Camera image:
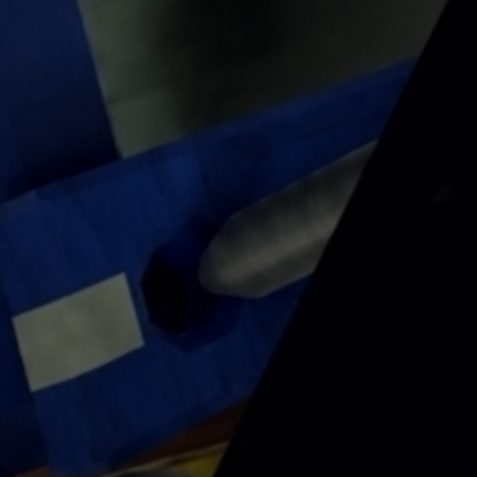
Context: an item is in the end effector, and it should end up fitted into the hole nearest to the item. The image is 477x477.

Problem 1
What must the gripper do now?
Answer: Swing the item's rear end 5° toward the bottom of the picture and 7° nearer to the camera, pivoting on its leading end. Then guide it straight in.
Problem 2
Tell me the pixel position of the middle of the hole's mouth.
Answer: (192, 281)
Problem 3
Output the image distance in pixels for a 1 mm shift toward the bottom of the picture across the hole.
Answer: 14.5
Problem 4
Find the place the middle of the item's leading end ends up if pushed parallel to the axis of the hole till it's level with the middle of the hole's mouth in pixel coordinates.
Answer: (195, 279)
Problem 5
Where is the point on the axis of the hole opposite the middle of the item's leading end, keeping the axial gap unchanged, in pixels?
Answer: (208, 275)
